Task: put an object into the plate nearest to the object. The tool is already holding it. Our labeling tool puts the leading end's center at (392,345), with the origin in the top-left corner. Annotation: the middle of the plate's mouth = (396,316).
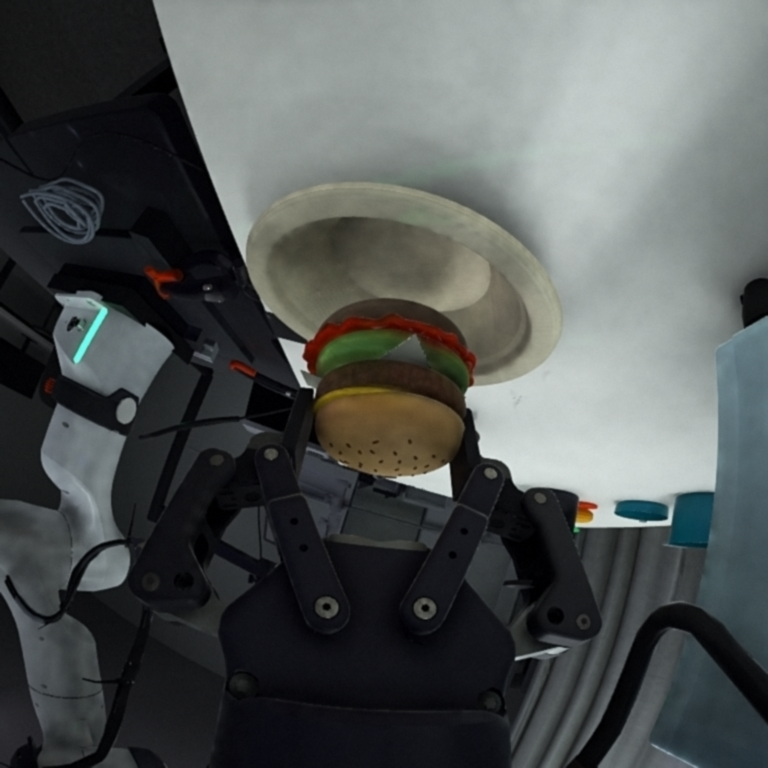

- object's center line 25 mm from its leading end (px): (387,388)
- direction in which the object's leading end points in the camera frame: [0.10, -0.86, 0.50]
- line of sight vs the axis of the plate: 60.3°
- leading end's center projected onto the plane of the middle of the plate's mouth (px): (398,325)
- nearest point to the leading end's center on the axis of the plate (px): (389,336)
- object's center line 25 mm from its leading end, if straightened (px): (377,390)
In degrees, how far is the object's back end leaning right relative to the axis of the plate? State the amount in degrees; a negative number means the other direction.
9.4
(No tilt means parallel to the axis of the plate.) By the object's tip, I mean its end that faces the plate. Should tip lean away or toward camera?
toward
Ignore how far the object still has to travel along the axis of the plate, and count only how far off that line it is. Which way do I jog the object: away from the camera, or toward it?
toward
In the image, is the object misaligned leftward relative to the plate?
No
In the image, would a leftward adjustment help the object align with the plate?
Yes
